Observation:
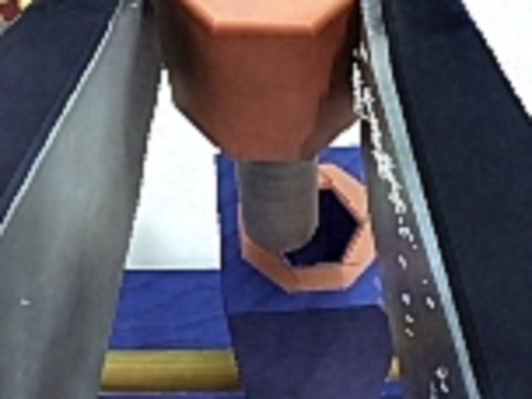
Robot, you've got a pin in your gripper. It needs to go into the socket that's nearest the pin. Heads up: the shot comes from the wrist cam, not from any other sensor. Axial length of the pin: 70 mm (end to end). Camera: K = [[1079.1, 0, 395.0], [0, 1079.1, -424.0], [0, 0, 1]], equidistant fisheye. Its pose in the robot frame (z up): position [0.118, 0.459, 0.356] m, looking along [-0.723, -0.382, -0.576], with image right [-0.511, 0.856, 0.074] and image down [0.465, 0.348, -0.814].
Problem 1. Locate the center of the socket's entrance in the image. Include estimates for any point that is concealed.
[310, 226]

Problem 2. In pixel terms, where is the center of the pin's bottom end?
[280, 232]

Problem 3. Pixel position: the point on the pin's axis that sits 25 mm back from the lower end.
[276, 157]

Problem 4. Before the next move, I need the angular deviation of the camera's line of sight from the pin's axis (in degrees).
22

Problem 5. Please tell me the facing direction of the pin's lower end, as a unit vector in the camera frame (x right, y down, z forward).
[-0.06, 0.83, 0.55]

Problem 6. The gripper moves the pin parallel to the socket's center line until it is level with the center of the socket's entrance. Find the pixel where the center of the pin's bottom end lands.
[280, 241]

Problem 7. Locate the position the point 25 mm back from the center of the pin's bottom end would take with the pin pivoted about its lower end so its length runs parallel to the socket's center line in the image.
[277, 164]

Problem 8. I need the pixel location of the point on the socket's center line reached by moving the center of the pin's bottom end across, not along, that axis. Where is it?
[311, 216]

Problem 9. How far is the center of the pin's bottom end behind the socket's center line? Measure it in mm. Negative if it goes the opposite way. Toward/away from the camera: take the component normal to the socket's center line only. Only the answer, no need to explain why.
-2.5

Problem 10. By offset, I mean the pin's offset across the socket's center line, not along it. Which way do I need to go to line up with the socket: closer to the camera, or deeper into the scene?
Deeper into the scene.

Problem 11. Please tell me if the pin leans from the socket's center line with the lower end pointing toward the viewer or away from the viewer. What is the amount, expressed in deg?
2° toward

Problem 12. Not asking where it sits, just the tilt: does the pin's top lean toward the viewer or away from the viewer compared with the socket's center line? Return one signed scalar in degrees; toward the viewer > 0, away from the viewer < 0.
-2

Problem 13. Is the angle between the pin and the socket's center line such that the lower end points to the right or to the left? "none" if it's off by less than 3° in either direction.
none

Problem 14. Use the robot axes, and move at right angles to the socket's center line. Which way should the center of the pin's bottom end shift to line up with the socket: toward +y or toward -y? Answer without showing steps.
+y

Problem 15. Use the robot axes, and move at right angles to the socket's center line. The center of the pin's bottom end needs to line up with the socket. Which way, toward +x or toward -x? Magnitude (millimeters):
4.5 mm -x

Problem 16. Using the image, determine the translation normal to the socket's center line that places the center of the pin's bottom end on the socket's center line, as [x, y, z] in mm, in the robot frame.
[-4.5, 2.1, 0.0]

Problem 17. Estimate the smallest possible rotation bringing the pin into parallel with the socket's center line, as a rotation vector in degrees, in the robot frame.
[-2, 1, 0]

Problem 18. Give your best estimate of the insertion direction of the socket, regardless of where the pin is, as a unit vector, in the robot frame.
[0.00, 0.00, -1.00]
